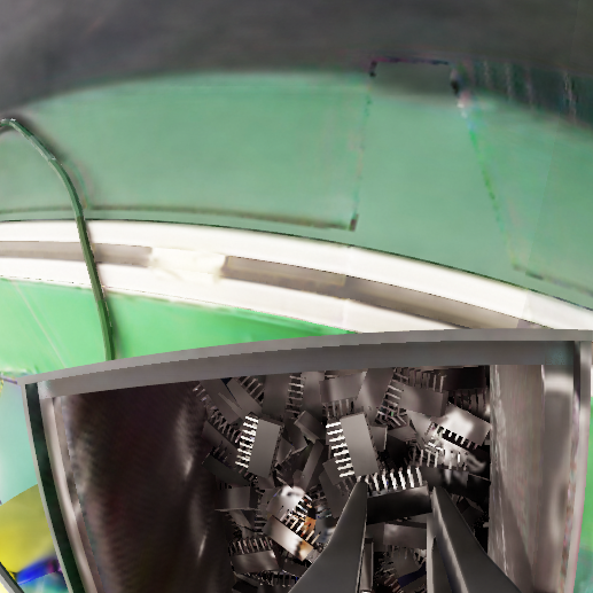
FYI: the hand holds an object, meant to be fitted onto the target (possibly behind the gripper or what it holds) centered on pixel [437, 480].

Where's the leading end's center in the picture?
[394, 491]
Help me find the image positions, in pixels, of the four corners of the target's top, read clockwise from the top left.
[408, 464], [469, 471], [465, 495], [406, 488]
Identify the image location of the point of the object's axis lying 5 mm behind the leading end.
[392, 497]
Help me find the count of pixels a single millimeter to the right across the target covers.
2.9
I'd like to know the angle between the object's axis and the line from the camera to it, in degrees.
21°
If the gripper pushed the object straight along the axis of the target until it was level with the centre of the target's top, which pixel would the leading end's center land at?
[399, 472]
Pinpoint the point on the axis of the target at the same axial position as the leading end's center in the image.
[437, 500]
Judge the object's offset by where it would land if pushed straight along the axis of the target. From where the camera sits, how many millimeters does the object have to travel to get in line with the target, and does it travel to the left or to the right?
13.3 mm, to the right
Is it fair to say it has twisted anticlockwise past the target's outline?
Yes
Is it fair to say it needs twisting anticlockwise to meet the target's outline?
No
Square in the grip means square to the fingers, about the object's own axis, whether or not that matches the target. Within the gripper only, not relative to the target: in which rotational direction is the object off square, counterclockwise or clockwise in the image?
Counterclockwise
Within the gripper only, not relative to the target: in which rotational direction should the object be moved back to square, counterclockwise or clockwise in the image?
Clockwise
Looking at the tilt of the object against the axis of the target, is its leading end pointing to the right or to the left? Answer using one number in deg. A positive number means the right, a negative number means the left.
-1
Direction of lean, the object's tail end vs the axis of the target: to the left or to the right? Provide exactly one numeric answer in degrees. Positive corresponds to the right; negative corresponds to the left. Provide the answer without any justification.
1
